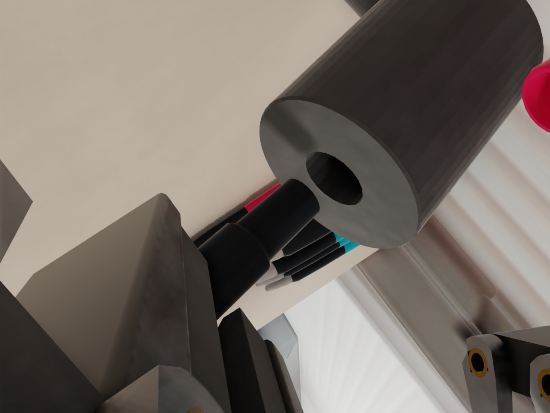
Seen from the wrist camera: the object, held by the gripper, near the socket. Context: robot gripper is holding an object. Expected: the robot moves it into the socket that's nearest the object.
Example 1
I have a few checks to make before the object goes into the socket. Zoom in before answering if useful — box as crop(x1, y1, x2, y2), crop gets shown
crop(100, 50, 390, 340)
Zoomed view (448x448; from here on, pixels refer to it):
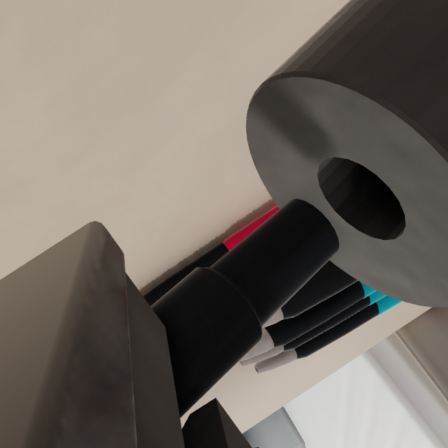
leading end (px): (312, 227)
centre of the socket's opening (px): (360, 199)
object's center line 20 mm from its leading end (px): (186, 341)
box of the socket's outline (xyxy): [318, 157, 405, 240]
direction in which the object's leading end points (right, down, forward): [0.68, -0.60, 0.43]
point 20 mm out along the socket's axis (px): (255, 316)
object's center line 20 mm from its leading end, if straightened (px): (197, 352)
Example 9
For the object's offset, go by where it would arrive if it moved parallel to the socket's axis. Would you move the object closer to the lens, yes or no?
No
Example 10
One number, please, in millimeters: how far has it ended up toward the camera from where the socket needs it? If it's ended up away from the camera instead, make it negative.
+2.1 mm
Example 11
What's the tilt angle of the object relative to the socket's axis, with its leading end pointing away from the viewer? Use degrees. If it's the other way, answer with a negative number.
0
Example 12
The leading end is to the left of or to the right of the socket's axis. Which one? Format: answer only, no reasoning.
left
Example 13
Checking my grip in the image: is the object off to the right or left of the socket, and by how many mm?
Left, 2.0 mm
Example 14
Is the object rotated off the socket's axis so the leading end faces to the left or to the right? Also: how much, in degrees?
right, 5°
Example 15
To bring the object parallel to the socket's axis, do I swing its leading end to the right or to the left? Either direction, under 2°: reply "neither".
left
